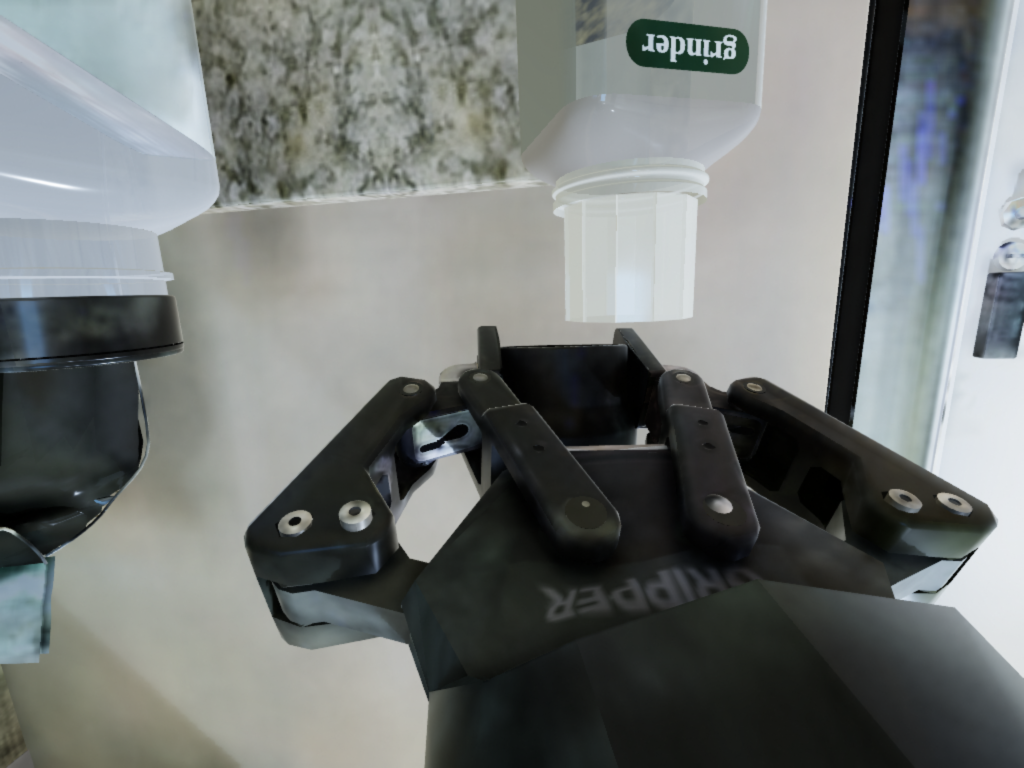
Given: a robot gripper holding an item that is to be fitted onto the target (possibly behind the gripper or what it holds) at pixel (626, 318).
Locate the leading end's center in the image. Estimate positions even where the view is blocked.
(558, 345)
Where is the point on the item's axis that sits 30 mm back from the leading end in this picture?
(560, 428)
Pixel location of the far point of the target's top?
(622, 315)
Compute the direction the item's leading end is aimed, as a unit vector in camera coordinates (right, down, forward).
[-0.03, -0.99, -0.10]
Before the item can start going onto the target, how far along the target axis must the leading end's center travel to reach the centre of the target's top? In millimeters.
9.1 mm
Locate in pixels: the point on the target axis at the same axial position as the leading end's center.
(625, 345)
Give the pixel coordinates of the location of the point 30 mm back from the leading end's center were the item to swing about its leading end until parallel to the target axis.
(560, 426)
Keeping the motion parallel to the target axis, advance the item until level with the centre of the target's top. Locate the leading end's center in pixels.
(558, 319)
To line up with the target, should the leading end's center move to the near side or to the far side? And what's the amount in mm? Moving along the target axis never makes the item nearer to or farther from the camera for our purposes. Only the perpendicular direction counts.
Unclear from this view: somewhere between 4.0 mm to the near side and 11.0 mm to the far side. A closer look or another angle would help.
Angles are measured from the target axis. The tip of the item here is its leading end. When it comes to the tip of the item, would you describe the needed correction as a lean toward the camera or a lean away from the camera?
Toward
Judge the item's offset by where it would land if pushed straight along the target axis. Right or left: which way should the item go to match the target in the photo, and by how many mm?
Right, 22.8 mm
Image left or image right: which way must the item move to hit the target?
Image right
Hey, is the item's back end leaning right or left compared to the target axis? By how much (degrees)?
Right, 0.6°
